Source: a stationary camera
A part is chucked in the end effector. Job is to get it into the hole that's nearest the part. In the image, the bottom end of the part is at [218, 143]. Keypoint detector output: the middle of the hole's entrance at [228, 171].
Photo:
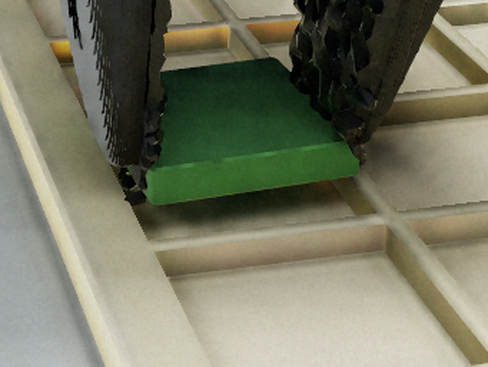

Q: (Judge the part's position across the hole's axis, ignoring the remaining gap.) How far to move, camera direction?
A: 4.5 mm toward the camera.

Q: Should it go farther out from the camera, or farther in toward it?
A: Farther in toward the camera, 4.5 mm.

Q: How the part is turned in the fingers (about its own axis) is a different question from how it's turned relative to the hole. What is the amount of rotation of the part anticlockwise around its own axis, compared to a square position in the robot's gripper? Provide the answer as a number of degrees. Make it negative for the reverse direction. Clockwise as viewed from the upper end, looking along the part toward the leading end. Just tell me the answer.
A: 5

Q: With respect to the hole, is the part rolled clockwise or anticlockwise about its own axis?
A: anticlockwise

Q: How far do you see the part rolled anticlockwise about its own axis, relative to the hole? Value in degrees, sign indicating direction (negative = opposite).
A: 4
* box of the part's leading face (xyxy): [88, 88, 360, 207]
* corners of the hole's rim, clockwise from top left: [91, 132], [297, 111], [380, 214], [147, 241]
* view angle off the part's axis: 63°
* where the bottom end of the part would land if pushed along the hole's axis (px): [217, 153]
